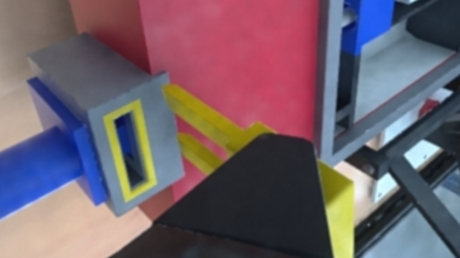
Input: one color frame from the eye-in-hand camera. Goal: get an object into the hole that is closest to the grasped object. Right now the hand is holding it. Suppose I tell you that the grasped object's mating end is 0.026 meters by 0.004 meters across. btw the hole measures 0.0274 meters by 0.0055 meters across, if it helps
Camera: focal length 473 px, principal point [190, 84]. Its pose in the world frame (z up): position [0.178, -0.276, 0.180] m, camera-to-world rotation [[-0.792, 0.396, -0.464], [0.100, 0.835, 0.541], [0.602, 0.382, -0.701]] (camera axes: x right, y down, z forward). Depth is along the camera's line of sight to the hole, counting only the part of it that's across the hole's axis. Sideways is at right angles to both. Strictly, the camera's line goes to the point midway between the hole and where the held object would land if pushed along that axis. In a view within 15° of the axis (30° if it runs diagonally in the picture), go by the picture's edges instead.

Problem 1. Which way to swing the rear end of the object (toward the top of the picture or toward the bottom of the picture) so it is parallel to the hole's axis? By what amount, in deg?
0 degrees

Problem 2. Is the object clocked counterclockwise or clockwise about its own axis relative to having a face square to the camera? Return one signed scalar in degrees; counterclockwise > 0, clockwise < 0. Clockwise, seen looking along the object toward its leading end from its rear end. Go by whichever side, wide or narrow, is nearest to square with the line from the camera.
-27

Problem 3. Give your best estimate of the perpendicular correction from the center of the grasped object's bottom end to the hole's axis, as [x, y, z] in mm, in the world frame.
[13.6, 8.6, 0.0]

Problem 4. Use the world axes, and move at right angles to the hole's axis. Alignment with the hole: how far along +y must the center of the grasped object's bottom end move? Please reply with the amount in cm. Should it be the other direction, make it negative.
0.9

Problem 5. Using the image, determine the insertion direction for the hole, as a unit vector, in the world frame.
[0.00, 0.00, -1.00]

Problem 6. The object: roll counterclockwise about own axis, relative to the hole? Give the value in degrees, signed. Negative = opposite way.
7

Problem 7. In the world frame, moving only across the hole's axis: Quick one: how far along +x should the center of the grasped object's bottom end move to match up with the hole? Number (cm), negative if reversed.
1.4

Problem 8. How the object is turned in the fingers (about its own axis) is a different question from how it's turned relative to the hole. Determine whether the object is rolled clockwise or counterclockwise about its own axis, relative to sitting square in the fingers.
Counterclockwise

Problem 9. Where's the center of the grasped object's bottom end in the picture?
[172, 115]

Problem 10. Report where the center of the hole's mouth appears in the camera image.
[132, 153]

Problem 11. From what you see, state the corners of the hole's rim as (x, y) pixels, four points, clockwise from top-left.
[113, 120], [133, 110], [148, 181], [131, 192]

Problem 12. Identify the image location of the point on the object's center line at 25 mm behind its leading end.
[226, 157]

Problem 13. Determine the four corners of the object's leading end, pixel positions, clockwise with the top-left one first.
[159, 86], [166, 81], [183, 142], [177, 146]

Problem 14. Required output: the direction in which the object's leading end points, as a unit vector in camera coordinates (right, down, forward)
[-0.60, -0.39, 0.70]

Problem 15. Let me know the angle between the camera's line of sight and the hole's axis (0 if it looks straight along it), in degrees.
45 degrees

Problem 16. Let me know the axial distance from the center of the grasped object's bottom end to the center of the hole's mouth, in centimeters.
0.3 cm

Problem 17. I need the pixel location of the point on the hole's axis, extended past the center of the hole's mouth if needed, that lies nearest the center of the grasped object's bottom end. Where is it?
[138, 158]

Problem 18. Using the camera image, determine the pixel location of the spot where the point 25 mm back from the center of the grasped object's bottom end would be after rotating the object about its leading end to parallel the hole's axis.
[226, 156]

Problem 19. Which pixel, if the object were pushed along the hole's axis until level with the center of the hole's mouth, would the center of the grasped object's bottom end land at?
[165, 111]
